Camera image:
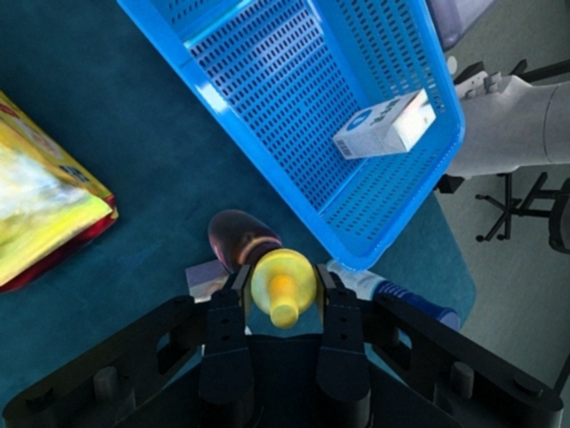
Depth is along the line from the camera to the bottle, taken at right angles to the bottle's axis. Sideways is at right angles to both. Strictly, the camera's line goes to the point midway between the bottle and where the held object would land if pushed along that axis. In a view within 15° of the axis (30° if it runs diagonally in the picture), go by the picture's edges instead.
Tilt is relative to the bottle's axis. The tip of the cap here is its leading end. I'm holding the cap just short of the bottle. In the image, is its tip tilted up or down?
Up
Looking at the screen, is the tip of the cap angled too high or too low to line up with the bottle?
Too high
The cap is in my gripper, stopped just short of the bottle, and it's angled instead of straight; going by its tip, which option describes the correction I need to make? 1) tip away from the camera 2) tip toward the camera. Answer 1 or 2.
2
